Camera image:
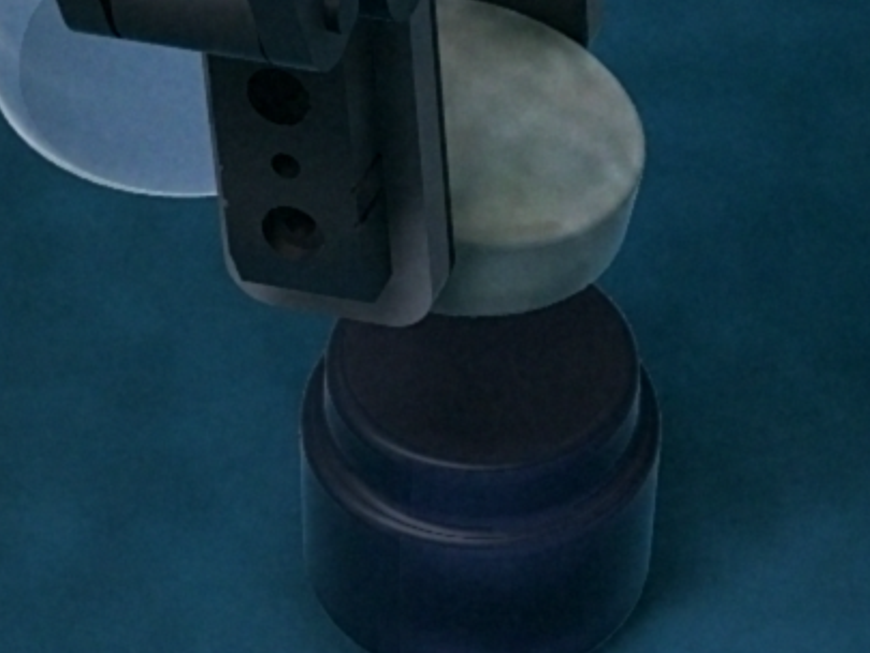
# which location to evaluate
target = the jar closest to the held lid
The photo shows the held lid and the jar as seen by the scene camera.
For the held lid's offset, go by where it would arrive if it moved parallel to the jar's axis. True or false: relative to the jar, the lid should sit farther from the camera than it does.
True

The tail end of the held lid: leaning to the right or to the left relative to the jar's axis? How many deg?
10° right

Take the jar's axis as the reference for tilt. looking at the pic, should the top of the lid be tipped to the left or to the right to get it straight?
left

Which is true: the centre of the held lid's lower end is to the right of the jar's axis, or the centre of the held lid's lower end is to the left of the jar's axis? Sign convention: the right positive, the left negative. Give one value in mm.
-5.3

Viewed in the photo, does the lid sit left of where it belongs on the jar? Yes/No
Yes

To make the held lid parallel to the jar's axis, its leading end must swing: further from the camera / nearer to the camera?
Further
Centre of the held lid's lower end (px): (437, 188)
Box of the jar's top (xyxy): [326, 239, 639, 471]
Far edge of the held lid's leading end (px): (438, 67)
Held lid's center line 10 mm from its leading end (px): (455, 115)
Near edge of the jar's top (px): (480, 472)
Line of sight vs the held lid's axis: 51°
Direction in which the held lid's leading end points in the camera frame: [-0.22, 0.73, 0.65]
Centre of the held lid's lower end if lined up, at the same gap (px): (489, 144)
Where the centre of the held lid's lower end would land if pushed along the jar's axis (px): (433, 397)
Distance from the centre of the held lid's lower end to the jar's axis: 8.5 mm
